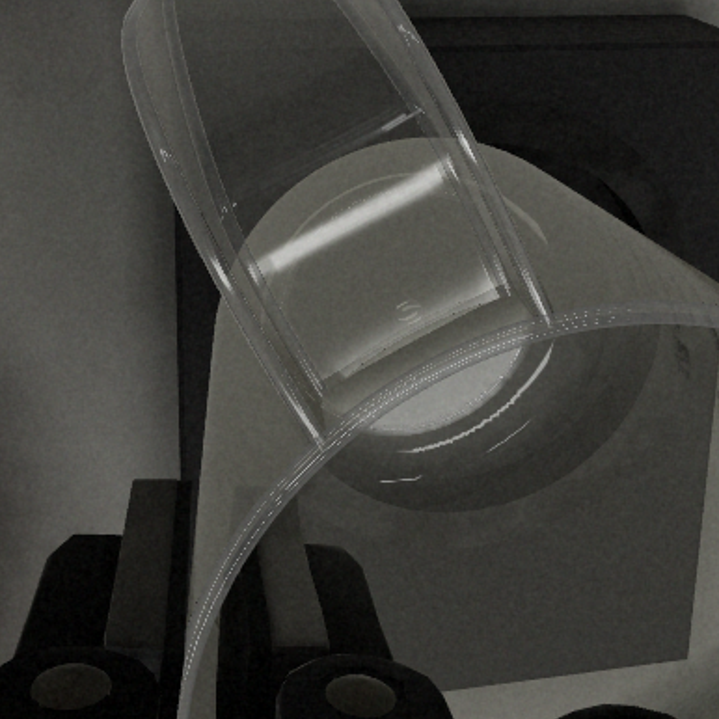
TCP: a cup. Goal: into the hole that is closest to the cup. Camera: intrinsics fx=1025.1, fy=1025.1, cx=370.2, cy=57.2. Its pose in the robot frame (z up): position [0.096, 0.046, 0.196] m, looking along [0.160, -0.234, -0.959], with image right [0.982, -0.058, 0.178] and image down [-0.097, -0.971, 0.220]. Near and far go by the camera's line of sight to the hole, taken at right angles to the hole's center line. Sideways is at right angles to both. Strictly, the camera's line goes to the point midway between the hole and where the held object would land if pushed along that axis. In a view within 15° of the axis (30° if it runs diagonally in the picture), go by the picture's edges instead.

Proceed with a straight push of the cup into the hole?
Not yet. Move the cup 8.3 mm right and 12.3 mm farther from the camera. Then push it straight in.
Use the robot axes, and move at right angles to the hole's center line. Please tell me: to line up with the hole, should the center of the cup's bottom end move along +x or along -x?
+x
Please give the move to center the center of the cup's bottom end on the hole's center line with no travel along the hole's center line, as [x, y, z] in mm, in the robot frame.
[12.4, -8.1, 0.0]
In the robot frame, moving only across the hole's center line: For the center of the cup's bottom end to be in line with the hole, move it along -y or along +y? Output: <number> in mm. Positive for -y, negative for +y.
8.1
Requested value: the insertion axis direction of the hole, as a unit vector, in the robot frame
[0.00, 0.00, -1.00]
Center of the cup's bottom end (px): (407, 309)
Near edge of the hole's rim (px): (388, 169)
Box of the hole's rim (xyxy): [273, 143, 661, 511]
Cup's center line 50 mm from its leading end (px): (492, 481)
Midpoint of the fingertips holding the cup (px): (203, 566)
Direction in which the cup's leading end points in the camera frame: [-0.18, -0.21, 0.96]
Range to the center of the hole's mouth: 19.4 cm
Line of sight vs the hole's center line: 32°
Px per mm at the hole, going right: 5.5
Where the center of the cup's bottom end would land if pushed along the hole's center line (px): (405, 303)
